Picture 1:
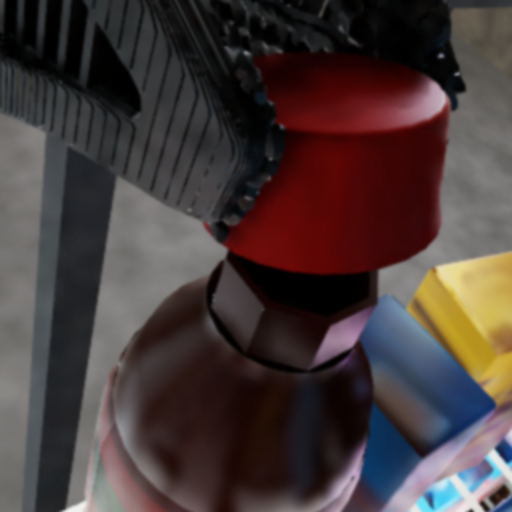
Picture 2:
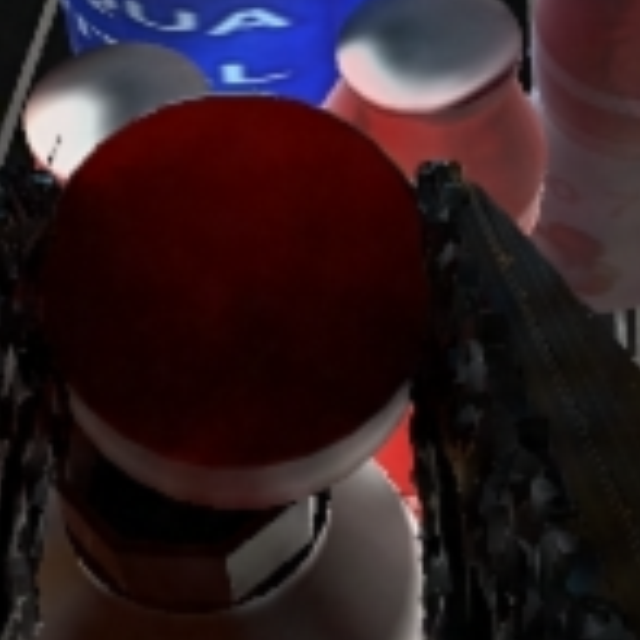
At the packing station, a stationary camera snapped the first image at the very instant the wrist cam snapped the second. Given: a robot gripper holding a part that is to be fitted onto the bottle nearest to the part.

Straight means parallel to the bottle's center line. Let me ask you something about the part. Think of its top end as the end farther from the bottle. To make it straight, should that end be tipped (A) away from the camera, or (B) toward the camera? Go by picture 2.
A
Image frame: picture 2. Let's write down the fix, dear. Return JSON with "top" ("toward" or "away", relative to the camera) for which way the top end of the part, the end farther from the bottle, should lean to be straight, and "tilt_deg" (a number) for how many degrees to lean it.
{"top": "away", "tilt_deg": 19}
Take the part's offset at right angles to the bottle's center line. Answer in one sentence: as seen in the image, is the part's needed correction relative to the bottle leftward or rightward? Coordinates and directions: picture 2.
Its needed correction is leftward.
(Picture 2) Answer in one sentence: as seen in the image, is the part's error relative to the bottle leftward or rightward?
Its error is rightward.
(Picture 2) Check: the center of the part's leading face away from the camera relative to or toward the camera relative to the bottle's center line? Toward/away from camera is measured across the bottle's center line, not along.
away
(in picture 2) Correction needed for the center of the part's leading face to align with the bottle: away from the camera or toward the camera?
toward
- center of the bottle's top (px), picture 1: (307, 259)
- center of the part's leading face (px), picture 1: (320, 204)
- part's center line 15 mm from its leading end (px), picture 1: (326, 93)
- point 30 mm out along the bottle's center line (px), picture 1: (378, 95)
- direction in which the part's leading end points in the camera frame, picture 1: [-0.04, 0.88, 0.48]
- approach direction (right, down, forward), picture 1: [-0.30, 0.73, 0.61]
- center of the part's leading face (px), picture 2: (240, 324)
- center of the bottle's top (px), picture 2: (181, 439)
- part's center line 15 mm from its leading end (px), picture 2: (236, 272)
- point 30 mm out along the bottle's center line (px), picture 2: (138, 250)
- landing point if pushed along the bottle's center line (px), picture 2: (252, 416)
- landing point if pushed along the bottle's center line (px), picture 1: (286, 285)
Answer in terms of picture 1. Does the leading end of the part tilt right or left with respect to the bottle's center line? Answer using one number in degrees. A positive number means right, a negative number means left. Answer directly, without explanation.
17
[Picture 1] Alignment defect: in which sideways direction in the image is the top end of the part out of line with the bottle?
Left
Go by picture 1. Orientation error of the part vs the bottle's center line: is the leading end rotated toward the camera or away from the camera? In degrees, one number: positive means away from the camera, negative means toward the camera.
-7
